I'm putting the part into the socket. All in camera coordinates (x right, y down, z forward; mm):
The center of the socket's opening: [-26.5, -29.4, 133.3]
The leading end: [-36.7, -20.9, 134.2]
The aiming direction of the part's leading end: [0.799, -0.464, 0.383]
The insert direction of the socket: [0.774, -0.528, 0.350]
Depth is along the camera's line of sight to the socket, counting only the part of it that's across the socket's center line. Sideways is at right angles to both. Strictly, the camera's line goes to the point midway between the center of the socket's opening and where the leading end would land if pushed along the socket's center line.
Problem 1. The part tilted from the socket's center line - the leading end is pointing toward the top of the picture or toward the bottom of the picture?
Down

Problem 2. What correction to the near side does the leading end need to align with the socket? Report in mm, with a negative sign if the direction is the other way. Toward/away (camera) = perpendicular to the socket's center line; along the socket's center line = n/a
4.9

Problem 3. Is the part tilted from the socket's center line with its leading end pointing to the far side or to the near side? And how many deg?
Far side, 1°
